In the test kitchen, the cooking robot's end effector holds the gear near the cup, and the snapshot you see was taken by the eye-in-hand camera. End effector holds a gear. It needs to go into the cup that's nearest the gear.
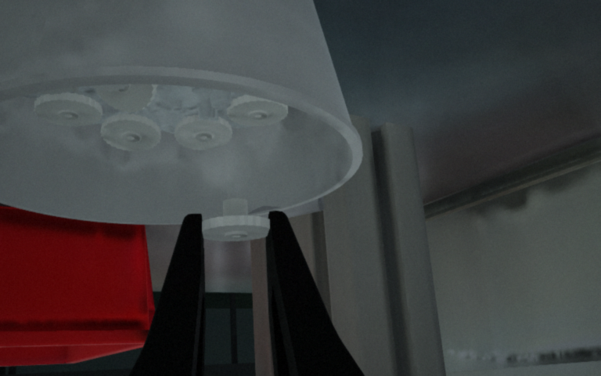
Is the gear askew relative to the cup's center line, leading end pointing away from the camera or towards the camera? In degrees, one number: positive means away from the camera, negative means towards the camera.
-1.2

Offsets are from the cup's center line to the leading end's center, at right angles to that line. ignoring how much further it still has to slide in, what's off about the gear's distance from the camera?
it's too close

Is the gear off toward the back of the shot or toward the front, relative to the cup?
Toward the front

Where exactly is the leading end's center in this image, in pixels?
x=235, y=201

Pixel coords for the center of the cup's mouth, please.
x=161, y=174

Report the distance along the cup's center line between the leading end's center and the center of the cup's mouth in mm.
10.1 mm

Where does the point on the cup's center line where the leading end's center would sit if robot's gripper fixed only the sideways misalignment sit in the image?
x=161, y=216

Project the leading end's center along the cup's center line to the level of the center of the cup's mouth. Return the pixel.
x=233, y=157
